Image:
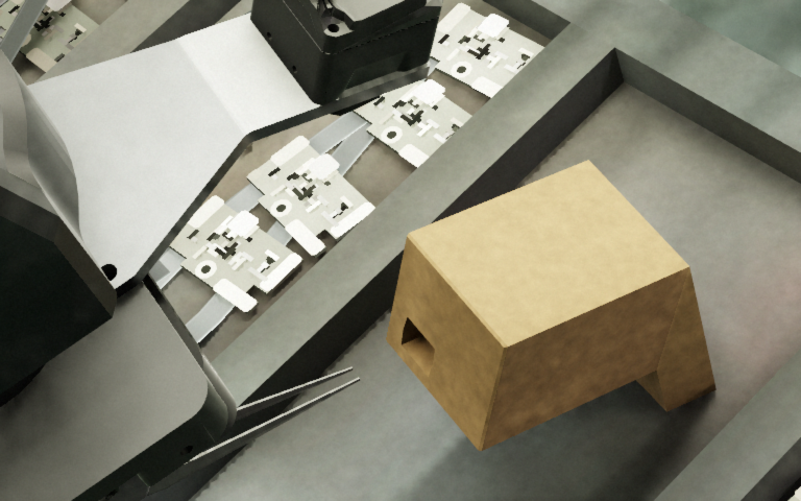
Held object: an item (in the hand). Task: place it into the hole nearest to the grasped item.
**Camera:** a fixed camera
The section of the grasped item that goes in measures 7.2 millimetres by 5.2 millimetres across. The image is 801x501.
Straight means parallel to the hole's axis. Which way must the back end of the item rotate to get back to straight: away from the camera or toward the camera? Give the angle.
Toward the camera, 4.6°
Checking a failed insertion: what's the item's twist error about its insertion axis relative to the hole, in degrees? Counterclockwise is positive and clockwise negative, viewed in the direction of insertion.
-9.4°
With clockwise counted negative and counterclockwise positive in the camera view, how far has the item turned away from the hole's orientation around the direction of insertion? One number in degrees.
-9.4°
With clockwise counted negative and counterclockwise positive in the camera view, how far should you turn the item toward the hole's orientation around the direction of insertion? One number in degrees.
+9.4°
